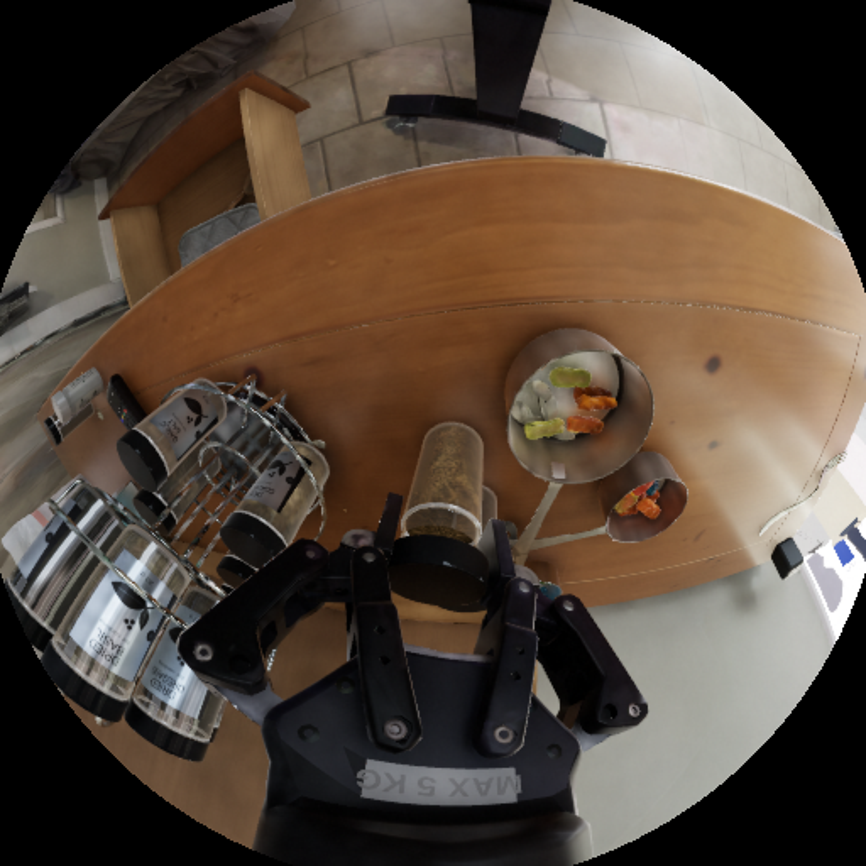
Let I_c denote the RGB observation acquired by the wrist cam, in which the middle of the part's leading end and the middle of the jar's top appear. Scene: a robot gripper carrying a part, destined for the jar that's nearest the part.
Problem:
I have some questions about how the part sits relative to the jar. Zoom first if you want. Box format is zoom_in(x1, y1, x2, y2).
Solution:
zoom_in(350, 420, 560, 630)
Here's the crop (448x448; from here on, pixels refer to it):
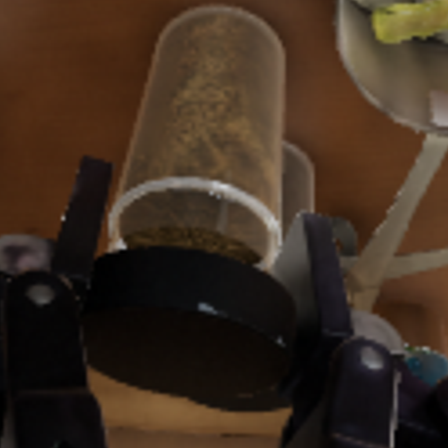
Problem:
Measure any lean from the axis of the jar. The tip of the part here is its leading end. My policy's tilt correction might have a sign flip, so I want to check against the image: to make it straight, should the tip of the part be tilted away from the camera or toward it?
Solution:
The tip should be tilted away from the camera.
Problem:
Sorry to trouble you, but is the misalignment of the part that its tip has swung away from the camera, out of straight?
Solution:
No
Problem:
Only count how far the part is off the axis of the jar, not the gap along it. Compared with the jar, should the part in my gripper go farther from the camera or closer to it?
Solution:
It should go farther from the camera.
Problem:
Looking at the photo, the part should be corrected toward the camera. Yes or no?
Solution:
No
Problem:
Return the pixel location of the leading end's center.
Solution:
(185,304)
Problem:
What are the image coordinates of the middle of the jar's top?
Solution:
(193,242)
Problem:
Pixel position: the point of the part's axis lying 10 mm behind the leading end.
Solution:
(178,348)
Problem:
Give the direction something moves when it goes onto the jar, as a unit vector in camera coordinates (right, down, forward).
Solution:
[0.13, -0.56, 0.82]
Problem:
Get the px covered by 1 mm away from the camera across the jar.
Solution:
2.4
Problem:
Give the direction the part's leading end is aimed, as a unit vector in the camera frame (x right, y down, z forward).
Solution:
[0.15, -0.61, 0.77]
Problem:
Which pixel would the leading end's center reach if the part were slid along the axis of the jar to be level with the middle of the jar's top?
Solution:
(200,202)
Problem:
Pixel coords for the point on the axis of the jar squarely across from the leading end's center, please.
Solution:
(177,340)
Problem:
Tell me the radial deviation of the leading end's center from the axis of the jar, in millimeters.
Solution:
15.9 mm
